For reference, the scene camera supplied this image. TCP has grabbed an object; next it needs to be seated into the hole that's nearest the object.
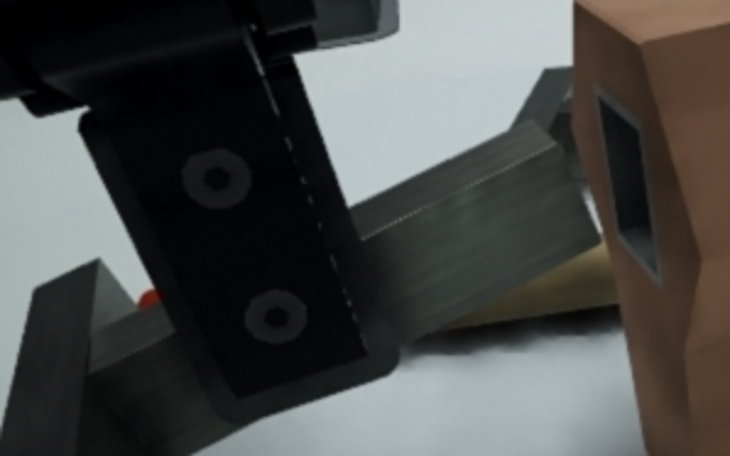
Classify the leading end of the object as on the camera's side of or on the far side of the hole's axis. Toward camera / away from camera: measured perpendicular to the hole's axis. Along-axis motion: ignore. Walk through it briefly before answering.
Leading end at (569, 179), hole at (627, 185)
Gap along the axis ≈ 5.1 mm
Pushed straight in, it lands at (606, 170)
Its miss has a component of 16.3 px away from the camera
Scale that way ≈ 1.99 px/mm
Offset = 16.3 / 1.99 = 8.2 mm
So: far side
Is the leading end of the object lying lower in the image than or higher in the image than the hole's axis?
higher
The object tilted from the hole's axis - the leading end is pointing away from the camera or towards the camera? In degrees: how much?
towards, 5°
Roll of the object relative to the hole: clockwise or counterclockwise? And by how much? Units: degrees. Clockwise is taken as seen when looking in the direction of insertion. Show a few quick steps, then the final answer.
Across its leading end, its midline runs from (547, 128) to (591, 227)
Matched to the hole, that would run from (547, 128) to (590, 227)
So it's rolled about 0°
So: 0°
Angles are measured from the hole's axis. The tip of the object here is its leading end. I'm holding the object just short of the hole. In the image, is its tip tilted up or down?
Up
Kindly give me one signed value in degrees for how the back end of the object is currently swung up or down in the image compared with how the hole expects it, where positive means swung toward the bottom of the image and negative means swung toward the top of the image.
+12°
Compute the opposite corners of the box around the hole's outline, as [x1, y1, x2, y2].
[597, 95, 658, 277]
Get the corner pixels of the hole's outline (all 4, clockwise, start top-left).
(597, 95), (638, 131), (658, 277), (618, 232)
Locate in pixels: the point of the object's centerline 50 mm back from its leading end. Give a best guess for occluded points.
(203, 363)
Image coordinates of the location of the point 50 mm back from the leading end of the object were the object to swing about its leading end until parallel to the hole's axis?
(157, 283)
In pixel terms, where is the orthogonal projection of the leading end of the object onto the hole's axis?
(588, 195)
